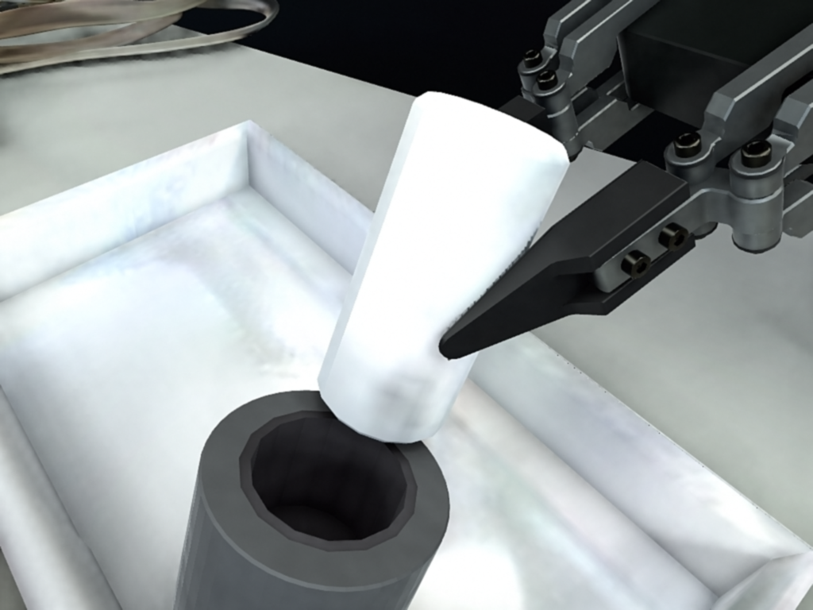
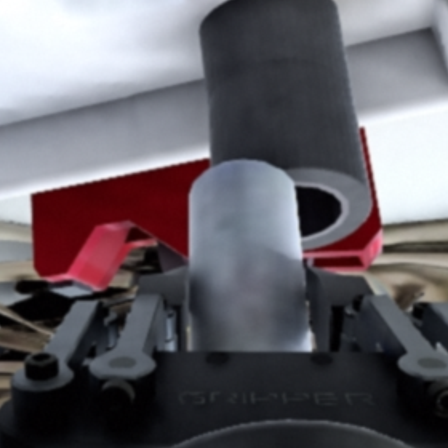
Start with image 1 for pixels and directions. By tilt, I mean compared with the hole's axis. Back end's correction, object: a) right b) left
b

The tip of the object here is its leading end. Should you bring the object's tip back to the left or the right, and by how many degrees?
The right, 1.9°

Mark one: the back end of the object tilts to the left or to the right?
right

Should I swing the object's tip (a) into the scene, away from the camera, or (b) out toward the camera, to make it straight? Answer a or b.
a

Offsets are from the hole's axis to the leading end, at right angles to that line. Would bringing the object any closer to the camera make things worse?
No

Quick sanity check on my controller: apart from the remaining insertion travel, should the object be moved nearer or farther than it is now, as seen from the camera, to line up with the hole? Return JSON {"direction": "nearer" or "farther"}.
{"direction": "nearer"}

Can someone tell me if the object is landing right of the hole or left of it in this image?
It's landing right of it.
